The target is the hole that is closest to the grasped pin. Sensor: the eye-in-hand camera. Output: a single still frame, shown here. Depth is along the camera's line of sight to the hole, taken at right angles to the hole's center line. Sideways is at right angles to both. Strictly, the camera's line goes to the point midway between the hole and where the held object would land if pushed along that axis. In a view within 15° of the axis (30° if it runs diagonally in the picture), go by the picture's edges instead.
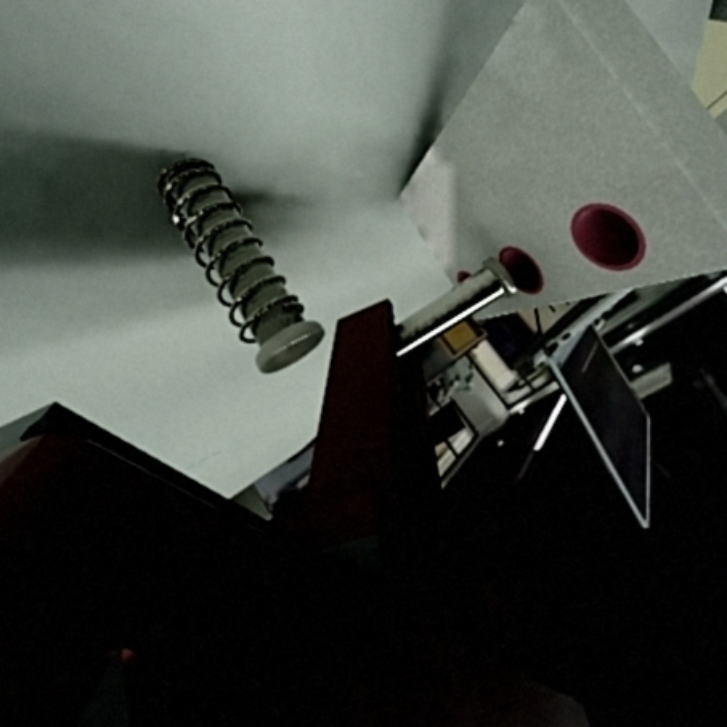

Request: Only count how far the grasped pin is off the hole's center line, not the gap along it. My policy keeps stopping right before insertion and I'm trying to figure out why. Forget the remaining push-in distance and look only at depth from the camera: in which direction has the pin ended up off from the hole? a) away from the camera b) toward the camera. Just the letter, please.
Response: b
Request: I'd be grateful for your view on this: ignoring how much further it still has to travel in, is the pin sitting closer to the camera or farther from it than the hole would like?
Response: closer
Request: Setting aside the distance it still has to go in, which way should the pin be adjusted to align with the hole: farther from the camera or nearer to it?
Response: Farther
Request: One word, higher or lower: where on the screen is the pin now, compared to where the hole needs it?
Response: higher
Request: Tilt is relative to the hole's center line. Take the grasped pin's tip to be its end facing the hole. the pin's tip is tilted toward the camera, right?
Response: yes
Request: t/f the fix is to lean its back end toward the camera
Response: true
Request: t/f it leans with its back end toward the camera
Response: false
